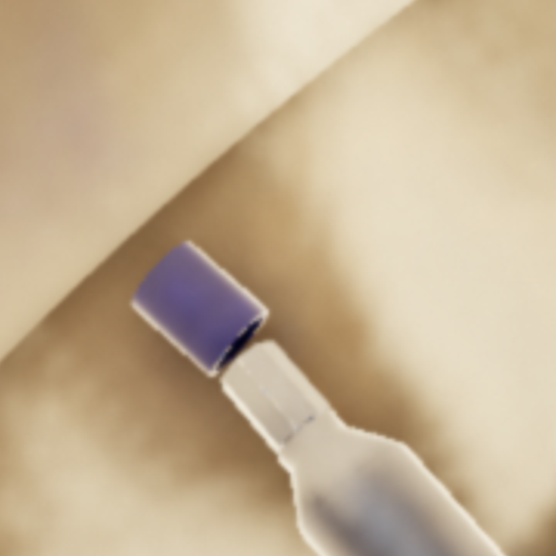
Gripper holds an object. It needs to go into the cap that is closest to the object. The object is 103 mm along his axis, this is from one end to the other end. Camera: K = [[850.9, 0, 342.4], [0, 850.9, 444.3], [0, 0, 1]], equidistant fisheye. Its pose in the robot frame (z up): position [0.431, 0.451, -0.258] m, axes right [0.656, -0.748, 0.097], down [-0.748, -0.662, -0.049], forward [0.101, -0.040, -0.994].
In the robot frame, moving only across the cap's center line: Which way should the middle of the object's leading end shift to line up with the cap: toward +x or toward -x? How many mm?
+x, 2.6 mm
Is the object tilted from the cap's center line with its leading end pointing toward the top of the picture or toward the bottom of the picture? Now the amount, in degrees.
Up, 7°
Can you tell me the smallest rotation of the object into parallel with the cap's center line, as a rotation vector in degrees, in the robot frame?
[14, 0, 9]
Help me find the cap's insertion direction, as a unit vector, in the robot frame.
[0.00, 1.00, 0.00]
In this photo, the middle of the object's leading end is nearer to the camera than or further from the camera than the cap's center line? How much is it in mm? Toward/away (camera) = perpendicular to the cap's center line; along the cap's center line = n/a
Unclear from this view: probably between 8.0 mm nearer and 13.0 mm further. I'd look again from closer, or from another side.
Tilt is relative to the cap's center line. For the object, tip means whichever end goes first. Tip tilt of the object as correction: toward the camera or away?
As correction, the tip should be tilted 15° toward the camera.
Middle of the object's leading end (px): (247, 364)
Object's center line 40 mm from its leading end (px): (379, 517)
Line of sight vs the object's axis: 69°
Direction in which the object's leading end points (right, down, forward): [-0.64, -0.73, 0.22]
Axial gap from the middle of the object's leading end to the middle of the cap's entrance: 4.8 mm
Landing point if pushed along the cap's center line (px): (230, 349)
